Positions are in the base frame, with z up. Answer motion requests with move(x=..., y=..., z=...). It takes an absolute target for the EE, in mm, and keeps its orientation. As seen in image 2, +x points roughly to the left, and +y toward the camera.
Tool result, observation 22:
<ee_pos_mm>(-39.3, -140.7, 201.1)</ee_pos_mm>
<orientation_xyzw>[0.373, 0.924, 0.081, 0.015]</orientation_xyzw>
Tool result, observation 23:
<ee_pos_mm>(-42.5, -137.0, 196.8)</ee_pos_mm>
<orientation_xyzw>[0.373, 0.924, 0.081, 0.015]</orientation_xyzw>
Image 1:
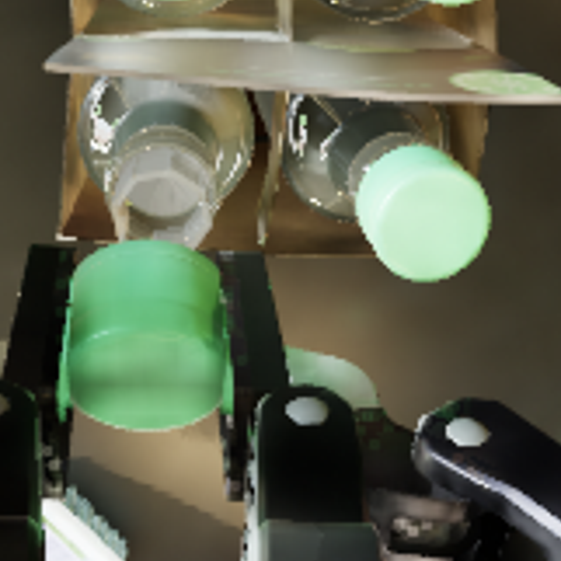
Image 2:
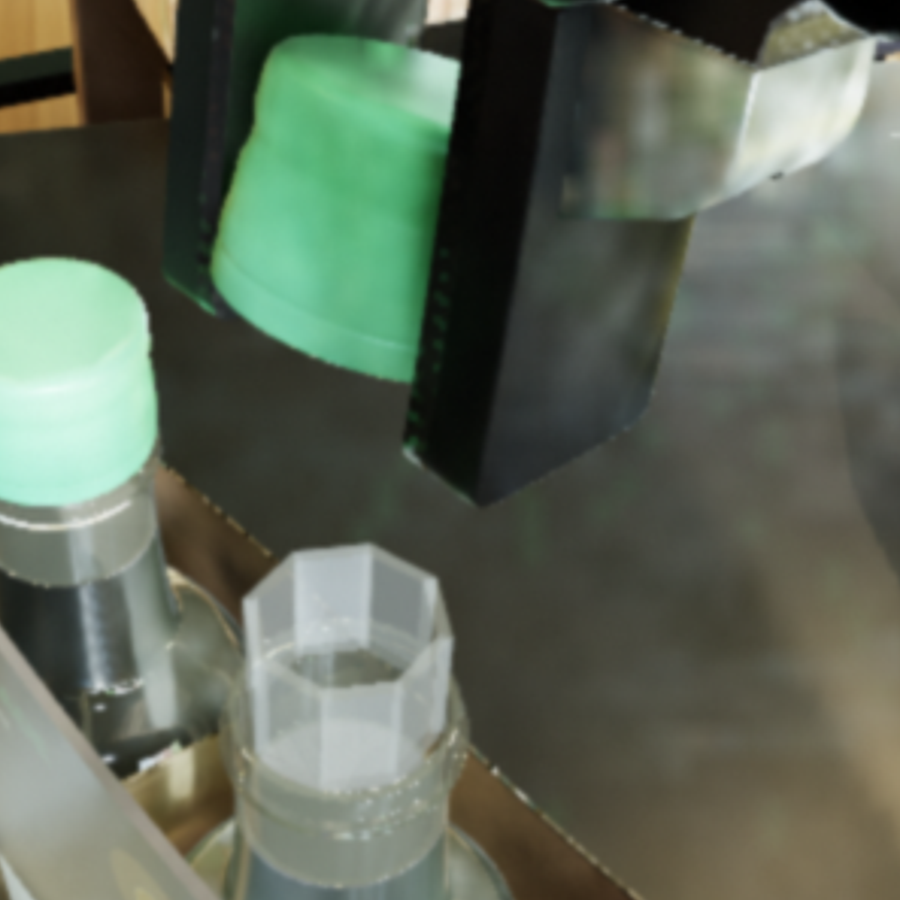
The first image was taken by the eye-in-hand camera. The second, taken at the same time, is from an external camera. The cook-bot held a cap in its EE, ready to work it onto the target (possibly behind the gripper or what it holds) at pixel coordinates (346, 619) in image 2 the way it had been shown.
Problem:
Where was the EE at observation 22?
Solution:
(-39.3, -140.7, 201.1)
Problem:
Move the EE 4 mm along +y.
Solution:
move(x=-42.5, y=-133.0, z=196.8)
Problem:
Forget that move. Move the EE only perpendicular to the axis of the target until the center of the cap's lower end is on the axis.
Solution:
move(x=-41.5, y=-138.1, z=196.8)
